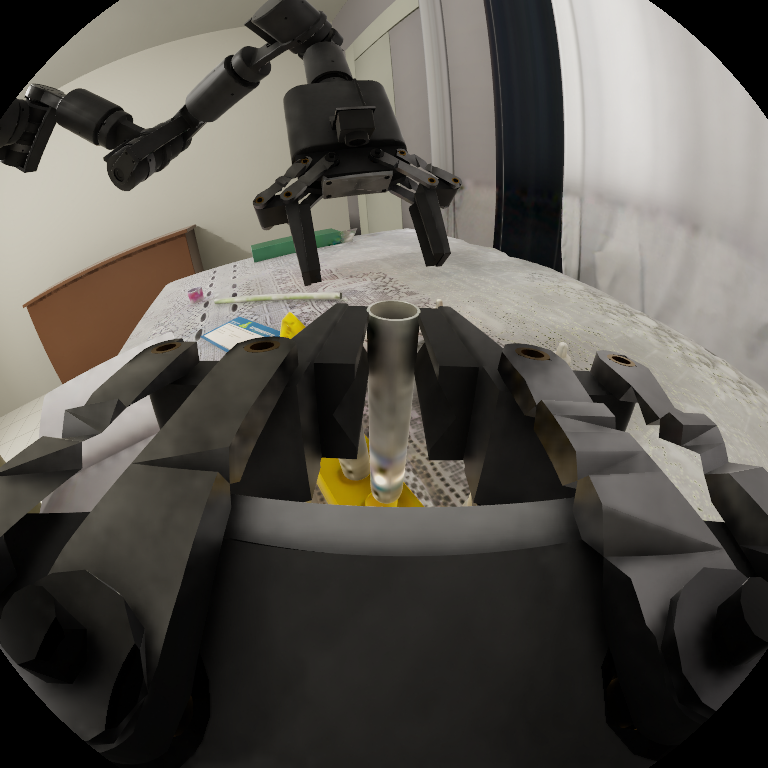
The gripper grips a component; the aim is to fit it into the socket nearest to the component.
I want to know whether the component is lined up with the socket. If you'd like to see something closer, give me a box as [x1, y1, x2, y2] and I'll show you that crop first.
[310, 390, 450, 530]
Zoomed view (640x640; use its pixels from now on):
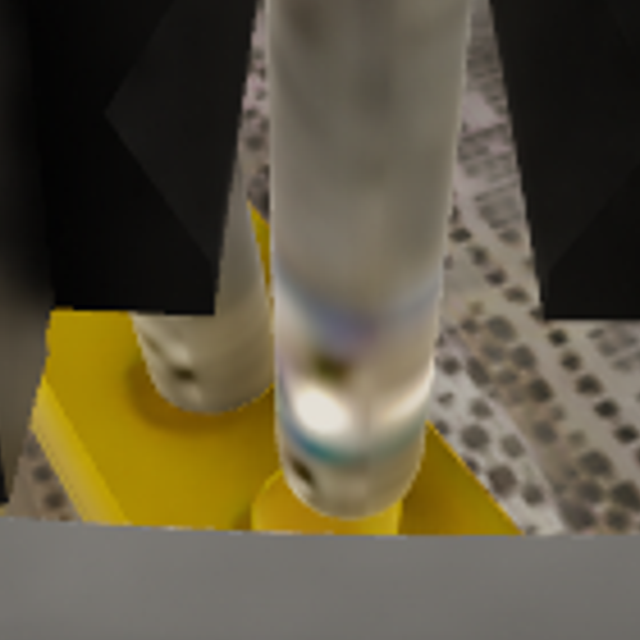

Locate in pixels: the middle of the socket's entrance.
(326, 514)

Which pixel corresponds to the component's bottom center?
(348, 477)

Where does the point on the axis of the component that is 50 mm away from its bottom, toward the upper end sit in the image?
(362, 152)

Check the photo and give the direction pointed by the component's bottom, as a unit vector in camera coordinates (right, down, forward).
[-0.02, 0.81, 0.59]

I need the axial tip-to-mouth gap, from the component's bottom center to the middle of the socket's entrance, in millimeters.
3.7 mm

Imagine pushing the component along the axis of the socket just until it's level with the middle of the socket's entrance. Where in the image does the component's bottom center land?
(350, 496)

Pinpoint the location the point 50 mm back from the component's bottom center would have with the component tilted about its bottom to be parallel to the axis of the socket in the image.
(313, 154)

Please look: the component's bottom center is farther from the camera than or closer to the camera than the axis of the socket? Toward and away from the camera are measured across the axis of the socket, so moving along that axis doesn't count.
Farther

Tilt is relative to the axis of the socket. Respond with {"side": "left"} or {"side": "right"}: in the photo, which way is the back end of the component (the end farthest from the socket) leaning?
{"side": "right"}

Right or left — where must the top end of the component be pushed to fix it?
It must be pushed to the left.

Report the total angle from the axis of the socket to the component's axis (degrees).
5°
